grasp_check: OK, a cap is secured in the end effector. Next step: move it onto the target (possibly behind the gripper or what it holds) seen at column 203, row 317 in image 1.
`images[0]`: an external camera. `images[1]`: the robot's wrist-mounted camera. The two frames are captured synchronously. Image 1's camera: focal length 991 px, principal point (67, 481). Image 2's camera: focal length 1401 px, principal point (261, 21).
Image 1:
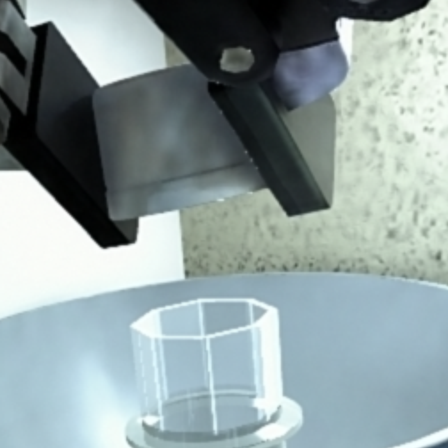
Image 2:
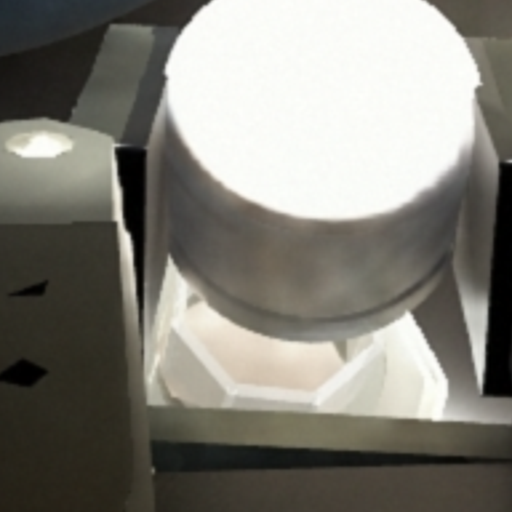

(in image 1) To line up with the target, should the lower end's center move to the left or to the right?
left
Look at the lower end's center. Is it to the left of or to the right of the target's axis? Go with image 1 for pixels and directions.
right
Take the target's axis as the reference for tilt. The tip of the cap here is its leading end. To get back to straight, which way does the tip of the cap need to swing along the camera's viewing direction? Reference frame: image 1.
Away from the camera
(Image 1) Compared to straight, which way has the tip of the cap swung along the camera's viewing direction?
Toward the camera
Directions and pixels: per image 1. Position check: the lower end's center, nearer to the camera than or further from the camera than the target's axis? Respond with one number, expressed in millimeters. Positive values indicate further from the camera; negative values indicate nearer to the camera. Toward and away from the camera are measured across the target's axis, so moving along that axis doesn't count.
1.9
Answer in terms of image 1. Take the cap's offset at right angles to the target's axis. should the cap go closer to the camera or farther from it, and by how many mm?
closer to the camera, 1.9 mm
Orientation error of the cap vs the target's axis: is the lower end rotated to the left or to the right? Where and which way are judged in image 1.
right
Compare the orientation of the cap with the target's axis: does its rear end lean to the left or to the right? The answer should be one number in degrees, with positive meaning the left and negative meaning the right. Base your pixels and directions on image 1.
5
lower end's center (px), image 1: (199, 199)
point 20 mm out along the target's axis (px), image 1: (194, 204)
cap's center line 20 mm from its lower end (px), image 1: (178, 79)
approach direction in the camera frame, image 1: [0.13, 0.91, 0.40]
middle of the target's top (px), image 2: (281, 295)
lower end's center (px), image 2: (311, 203)
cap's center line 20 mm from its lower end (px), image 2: (321, 99)
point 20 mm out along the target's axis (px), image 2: (309, 223)
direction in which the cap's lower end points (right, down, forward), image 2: [-0.02, 0.59, 0.81]
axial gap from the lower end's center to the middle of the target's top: 20.4 mm
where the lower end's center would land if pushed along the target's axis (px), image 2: (283, 278)
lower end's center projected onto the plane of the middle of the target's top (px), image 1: (208, 313)
